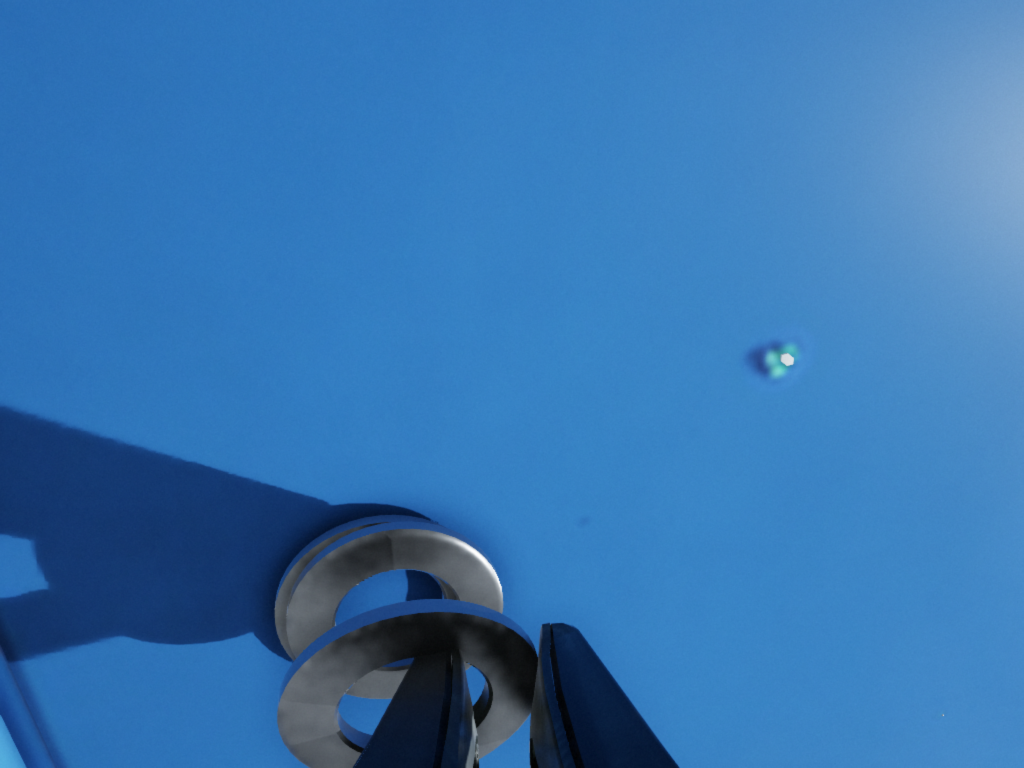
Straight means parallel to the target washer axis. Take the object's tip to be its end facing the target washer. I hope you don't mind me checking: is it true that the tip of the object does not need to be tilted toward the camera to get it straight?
Yes

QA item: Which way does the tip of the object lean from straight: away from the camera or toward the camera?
The tip leans 7° toward the camera.

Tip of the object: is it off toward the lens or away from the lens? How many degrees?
Toward the lens, 7°

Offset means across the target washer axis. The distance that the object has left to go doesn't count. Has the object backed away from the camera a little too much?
No
